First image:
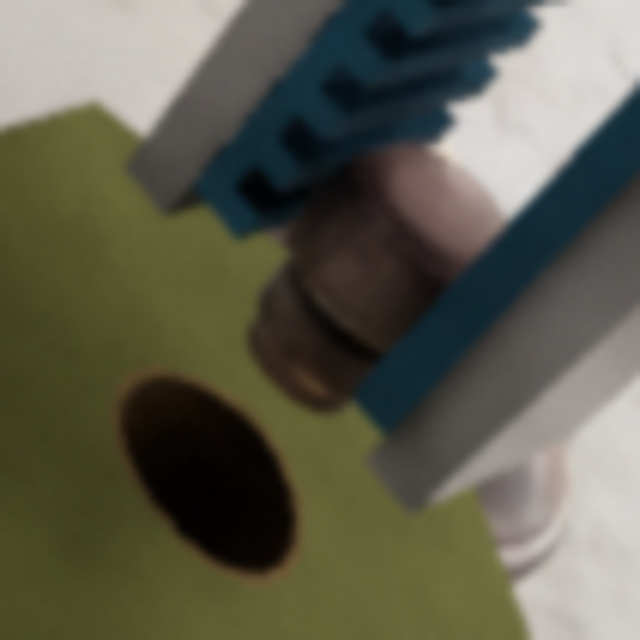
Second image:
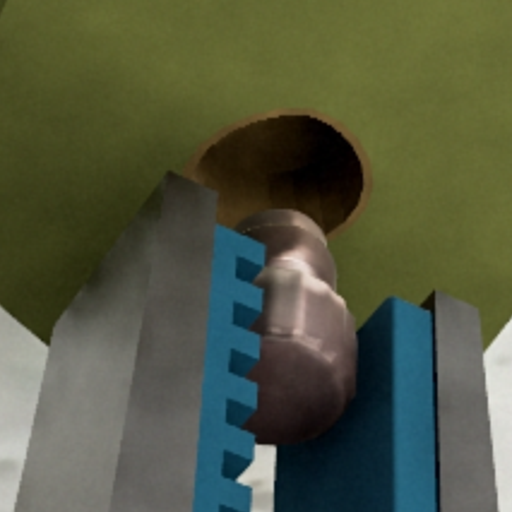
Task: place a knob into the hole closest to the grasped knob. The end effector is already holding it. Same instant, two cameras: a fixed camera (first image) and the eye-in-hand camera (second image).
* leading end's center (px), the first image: (300, 364)
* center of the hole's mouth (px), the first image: (211, 470)
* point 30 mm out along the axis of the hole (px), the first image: (581, 166)
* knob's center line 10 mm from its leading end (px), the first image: (402, 251)
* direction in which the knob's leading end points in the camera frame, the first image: [-0.48, 0.72, 0.50]
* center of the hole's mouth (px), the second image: (279, 182)
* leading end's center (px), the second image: (277, 244)
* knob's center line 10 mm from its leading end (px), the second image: (272, 350)
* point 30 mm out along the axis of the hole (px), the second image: (321, 502)
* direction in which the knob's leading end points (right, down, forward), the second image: [-0.01, -0.74, 0.67]
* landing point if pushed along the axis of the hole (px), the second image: (267, 165)
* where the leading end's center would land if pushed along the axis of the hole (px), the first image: (206, 441)
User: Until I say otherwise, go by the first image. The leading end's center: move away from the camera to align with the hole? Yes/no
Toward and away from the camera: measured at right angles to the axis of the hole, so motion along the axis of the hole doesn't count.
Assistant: no
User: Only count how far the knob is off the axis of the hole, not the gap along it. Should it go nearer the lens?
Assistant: Yes
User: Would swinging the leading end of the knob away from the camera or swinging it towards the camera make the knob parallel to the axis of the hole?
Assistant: towards
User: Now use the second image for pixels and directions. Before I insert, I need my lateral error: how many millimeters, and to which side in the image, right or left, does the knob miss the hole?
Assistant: 0.7 mm, left
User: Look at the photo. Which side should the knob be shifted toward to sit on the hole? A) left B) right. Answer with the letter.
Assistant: B
